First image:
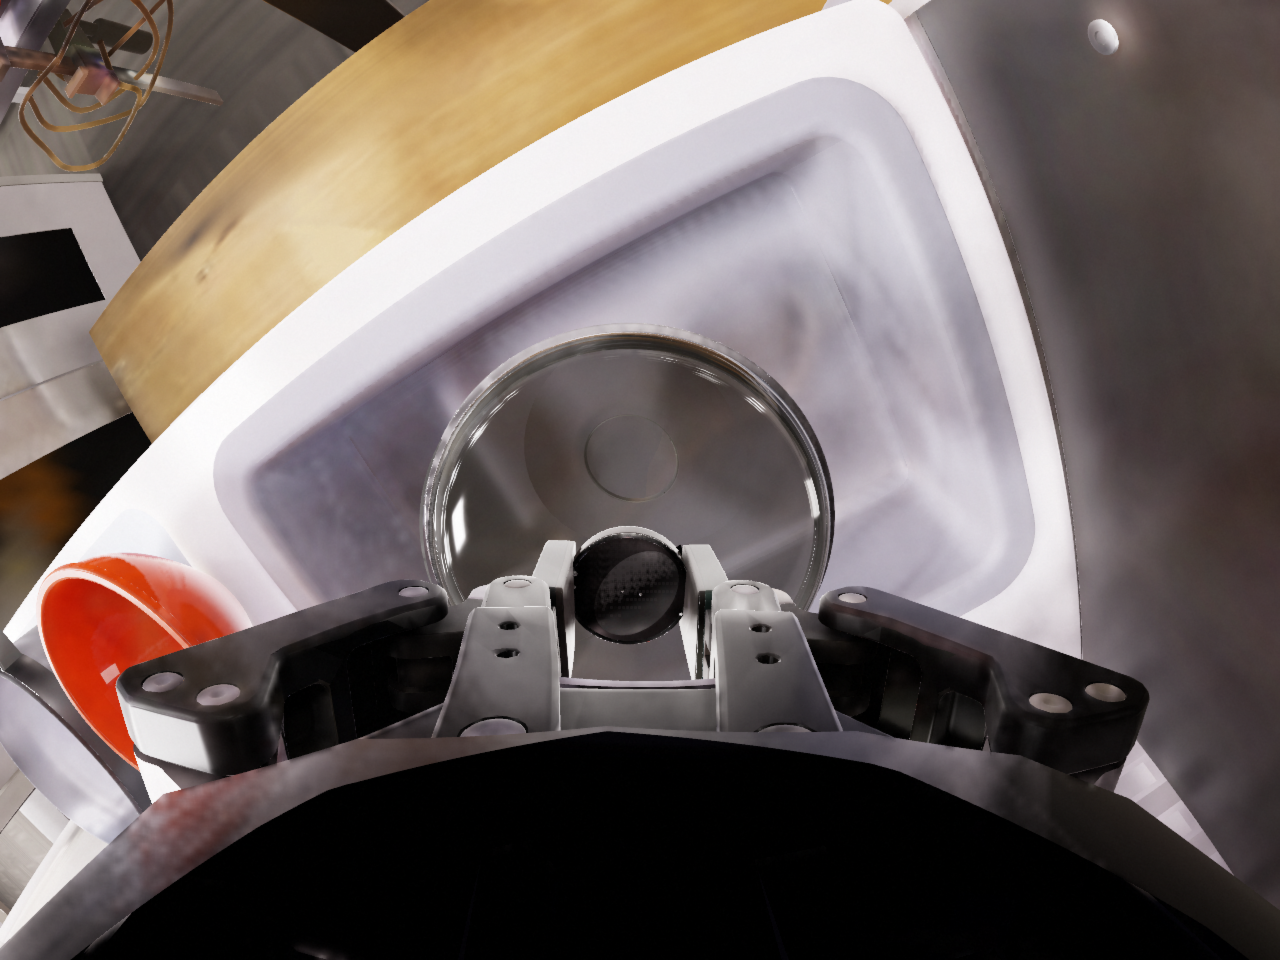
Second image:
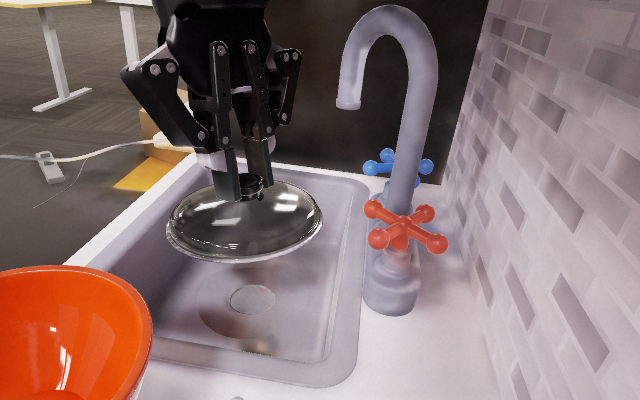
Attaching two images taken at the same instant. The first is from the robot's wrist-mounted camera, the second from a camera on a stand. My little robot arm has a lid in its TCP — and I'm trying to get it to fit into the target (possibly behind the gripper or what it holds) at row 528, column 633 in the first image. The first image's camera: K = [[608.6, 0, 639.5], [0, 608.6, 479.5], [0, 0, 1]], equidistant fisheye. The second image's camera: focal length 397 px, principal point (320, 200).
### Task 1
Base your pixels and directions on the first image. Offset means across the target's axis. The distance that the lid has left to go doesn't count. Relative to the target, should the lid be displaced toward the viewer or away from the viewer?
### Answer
Away from the viewer
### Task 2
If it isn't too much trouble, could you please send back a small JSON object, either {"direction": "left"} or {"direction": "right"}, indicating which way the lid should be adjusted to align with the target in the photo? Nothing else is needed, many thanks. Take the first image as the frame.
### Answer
{"direction": "right"}
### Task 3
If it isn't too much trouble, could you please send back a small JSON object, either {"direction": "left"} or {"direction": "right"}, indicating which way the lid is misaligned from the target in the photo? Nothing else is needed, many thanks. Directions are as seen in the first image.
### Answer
{"direction": "left"}
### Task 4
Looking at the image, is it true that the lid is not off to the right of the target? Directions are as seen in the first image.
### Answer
Yes
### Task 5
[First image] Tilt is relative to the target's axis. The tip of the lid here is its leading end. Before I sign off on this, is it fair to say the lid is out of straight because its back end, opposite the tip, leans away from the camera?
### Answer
No
